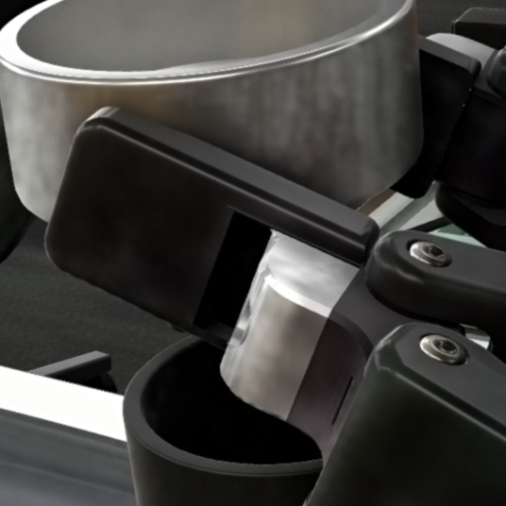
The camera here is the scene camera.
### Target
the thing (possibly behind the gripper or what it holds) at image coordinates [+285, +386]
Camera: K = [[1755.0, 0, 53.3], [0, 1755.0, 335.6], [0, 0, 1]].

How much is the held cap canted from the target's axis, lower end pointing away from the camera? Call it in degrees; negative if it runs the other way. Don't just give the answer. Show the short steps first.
If it were straight, the held cap would be seen about 68° from end-on
It's seen about 70° from end-on
Its back end leans 70 - 68 = 2° further from the camera, so its lower end points nearer to the camera
=> -2

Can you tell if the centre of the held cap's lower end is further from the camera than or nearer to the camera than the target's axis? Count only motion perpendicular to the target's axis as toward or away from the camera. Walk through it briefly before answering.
Lower end at [217, 165], target at [285, 386]
Gap along the axis ≈ 35.4 mm
Pushed straight on, it lands at [244, 387]
Its miss has a component of 3.7 px further from the camera
Scale that way ≈ 3.3 px/mm
Offset = 3.7 / 3.3 = 1.1 mm
=> Further
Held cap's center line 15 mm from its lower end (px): [205, 61]
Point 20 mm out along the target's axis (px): [271, 263]
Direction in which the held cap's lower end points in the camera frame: [0.15, 0.90, 0.42]
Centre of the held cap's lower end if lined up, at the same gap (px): [260, 163]
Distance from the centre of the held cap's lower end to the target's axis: 6.0 mm
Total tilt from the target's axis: 2 degrees
